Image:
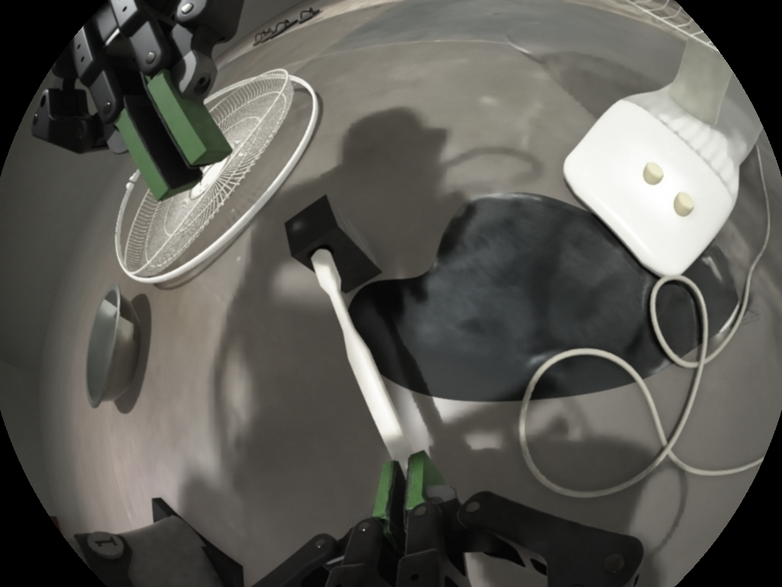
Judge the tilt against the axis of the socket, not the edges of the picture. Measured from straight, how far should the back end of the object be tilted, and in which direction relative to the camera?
4°, toward the camera
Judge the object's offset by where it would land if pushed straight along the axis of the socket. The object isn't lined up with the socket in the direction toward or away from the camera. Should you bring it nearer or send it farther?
Farther
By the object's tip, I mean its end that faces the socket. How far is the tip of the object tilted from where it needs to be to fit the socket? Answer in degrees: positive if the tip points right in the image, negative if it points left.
-2°
